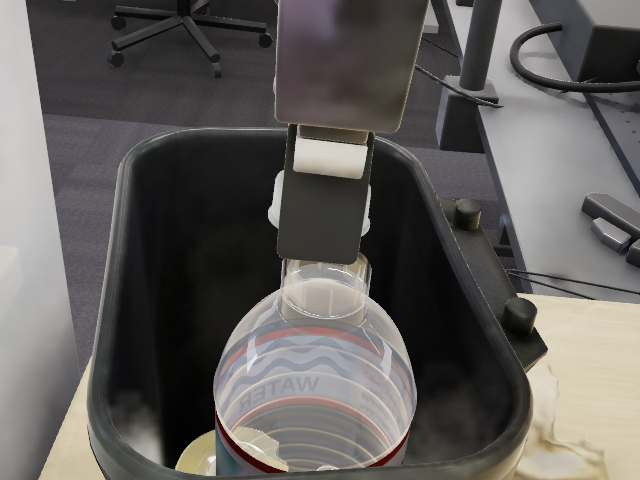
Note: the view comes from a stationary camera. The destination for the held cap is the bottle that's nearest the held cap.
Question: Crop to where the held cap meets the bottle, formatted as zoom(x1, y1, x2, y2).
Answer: zoom(240, 160, 400, 320)
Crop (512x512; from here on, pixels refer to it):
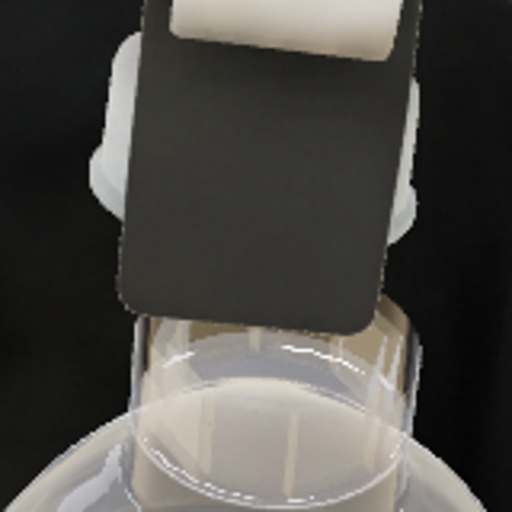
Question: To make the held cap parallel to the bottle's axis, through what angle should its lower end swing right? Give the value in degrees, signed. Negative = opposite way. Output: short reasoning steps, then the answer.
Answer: Lower end at (252,194)
10 mm back along its center line: (265,89)
If it were straight, that would be at (260,98)
The difference has a component of 4.5 px right
At about 11.48 px/mm, that's 4.5 / 11.48 = 0.4 mm
Its back end leans asin(0.4 / 10) = 2° that way, so its lower end points left
Answer: 2
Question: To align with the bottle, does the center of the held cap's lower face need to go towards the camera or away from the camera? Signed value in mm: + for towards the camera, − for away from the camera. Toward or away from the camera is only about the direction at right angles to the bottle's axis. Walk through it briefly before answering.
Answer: Lower end at (252,194), bottle at (278,339)
Gap along the axis ≈ 8.3 mm
Pushed straight on, it lands at (245,269)
Its miss has a component of 66.4 px away from the camera
Scale that way ≈ 6.62 px/mm
Offset = 66.4 / 6.62 = 10.0 mm
Answer: 10.0
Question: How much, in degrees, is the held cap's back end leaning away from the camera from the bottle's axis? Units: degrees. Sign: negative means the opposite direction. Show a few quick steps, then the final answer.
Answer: If it were straight, the held cap would be seen about 56° from end-on
It's seen about 68° from end-on
Its back end leans 68 - 56 = 12° away from the camera, so its lower end points towards the camera
Answer: 12
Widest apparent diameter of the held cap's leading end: 327 px
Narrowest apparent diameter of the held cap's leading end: 124 px
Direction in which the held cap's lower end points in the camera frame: [-0.12, 0.91, 0.40]
